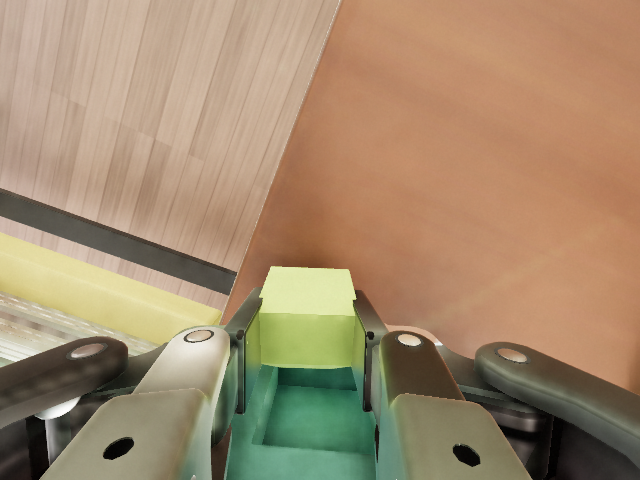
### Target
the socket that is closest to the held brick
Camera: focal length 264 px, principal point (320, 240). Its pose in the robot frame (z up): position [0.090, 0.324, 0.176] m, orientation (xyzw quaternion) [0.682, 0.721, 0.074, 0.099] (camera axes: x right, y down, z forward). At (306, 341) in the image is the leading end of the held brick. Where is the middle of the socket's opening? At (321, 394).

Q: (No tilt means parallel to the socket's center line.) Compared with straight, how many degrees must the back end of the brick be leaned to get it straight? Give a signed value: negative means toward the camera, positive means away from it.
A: +5°

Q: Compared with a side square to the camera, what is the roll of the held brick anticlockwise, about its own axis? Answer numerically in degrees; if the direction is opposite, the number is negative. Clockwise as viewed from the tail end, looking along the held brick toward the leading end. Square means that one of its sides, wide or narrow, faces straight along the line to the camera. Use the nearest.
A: -1

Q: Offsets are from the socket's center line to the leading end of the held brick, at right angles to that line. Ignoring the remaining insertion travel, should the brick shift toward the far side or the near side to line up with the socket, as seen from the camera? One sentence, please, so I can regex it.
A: It should shift toward the near side.

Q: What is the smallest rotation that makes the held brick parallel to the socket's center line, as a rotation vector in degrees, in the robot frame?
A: [0, -5, 0]

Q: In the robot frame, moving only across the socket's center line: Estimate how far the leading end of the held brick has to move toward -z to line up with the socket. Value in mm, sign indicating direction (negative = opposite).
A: -17.7

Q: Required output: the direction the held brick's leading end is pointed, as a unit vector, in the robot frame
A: [1.00, 0.00, -0.09]

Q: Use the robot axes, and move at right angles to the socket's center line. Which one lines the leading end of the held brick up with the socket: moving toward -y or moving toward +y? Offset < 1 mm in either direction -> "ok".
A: +y

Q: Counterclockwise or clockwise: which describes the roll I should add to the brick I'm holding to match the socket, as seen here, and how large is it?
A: Clockwise, 3°.

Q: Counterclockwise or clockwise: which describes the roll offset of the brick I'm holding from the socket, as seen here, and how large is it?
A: Counterclockwise, 3°.

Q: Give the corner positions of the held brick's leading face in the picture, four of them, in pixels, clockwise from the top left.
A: (276, 318), (340, 320), (346, 371), (263, 369)

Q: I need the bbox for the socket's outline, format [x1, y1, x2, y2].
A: [250, 354, 387, 456]

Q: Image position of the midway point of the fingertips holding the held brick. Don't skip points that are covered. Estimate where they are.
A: (309, 313)

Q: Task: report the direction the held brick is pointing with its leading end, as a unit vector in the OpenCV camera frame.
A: [-0.05, 0.94, 0.33]

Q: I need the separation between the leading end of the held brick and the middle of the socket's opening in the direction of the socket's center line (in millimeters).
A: 6.5 mm

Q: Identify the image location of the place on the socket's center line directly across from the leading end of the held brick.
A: (322, 377)

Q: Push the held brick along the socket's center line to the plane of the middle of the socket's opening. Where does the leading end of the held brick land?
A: (306, 356)
